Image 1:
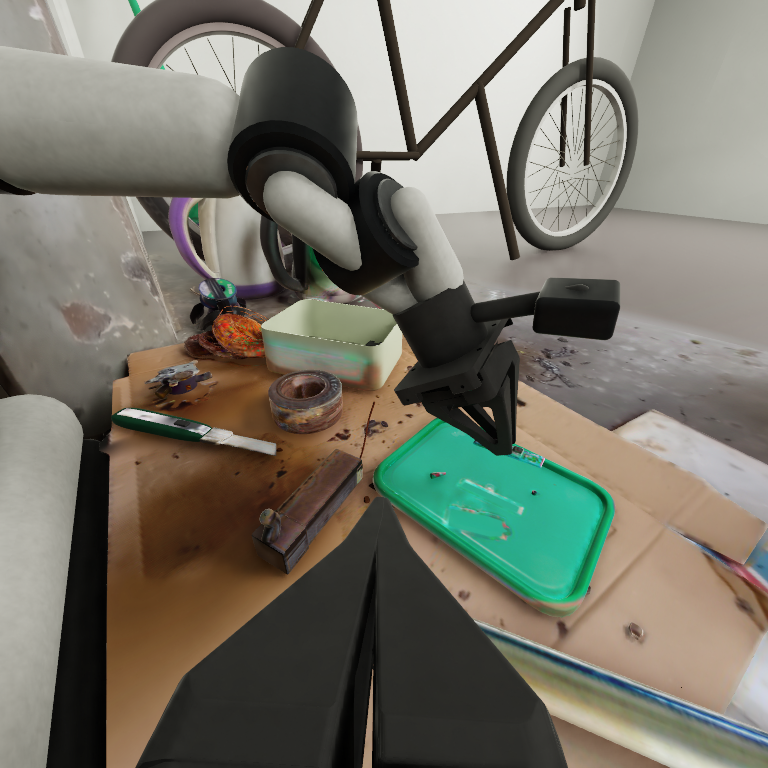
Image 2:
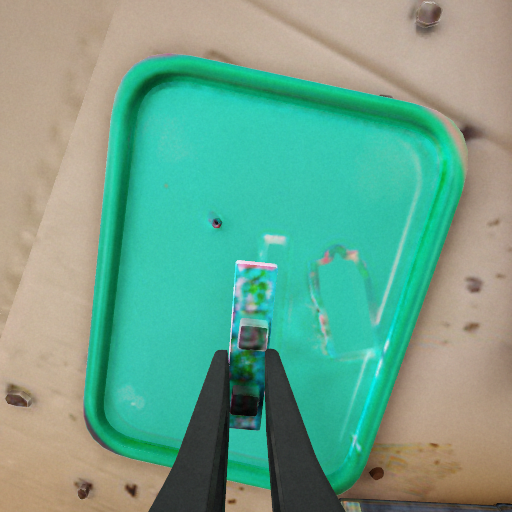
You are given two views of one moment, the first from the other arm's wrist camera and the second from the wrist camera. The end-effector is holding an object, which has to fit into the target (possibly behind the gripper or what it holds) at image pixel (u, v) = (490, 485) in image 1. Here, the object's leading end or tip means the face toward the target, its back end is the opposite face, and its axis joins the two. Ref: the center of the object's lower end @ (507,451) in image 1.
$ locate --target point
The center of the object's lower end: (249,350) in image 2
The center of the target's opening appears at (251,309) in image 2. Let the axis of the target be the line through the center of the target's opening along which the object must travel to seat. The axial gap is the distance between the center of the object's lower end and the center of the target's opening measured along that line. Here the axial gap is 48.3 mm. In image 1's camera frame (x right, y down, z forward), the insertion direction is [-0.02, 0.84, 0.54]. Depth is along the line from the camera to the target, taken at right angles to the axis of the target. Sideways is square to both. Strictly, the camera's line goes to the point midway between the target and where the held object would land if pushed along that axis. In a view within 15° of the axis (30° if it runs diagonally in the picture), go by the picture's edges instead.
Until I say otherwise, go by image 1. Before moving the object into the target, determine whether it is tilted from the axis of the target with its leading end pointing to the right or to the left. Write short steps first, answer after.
Leading end at (507,451)
10 mm back along its center line: (508,442)
If it were straight, that would be at (510,442)
The difference has a component of 1.2 px to the left
At about 1.29 px/mm, that's 1.2 / 1.29 = 0.9 mm
Its back end leans asin(0.9 / 10) = 5° that way, so its leading end points to the right
=> right
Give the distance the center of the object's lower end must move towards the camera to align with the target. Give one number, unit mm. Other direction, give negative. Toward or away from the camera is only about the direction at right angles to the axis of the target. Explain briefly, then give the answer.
Image 1: leading end at (507,451), target at (490,485)
Image 2: leading end at (249,350), target at (251,309)
Let g be the gap along the axis, d the offset away from image 1's camera, and s the offset to the right in image 1
s ≈ 6.3 mm
In image 1 it looks 31.5 mm out along the axis: 0.7 g + 0.72 d - 0.01 s = 31.5
In image 2 it looks 1.4 mm across the axis (right is positive): -0.97 d - 0.22 s = 1.4
Solving: g = 48.0 mm, d = -2.9 mm
=> -2.9
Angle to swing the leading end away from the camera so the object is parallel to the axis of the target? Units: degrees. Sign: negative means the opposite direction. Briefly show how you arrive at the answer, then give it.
If it were straight, the object would be seen about 50° from end-on
It's seen about 46° from end-on
Its back end leans 50 - 46 = 4° nearer to the camera, so its leading end points further from the camera
=> -4
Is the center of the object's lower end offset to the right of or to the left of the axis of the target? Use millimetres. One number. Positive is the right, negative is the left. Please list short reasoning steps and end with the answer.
Leading end at (507,451), target at (490,485)
Gap along the axis ≈ 48.3 mm
Pushed straight in, it lands at (496,489)
Its miss has a component of 7.2 px to the right
Scale that way ≈ 1.15 px/mm
Offset = 7.2 / 1.15 = 6.3 mm
=> 6.3
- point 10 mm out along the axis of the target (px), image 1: (492,477)
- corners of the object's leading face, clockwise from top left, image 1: (478,436), (544,459), (540,468), (472,444)
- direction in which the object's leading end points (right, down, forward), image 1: [0.09, 0.82, 0.56]
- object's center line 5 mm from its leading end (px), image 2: (249,360)
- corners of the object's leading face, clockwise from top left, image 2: (235,260), (278,263), (259,425), (223,424)
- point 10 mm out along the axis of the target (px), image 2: (250,318)
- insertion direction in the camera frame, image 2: [0.06, -0.23, 0.97]
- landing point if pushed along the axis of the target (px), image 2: (257,295)
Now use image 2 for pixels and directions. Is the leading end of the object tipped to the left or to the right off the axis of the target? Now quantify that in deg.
5 degrees left
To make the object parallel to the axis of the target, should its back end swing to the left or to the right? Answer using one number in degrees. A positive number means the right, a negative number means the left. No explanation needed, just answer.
-5
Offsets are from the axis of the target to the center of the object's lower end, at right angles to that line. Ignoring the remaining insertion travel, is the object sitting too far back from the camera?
No.
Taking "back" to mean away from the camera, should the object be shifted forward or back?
back
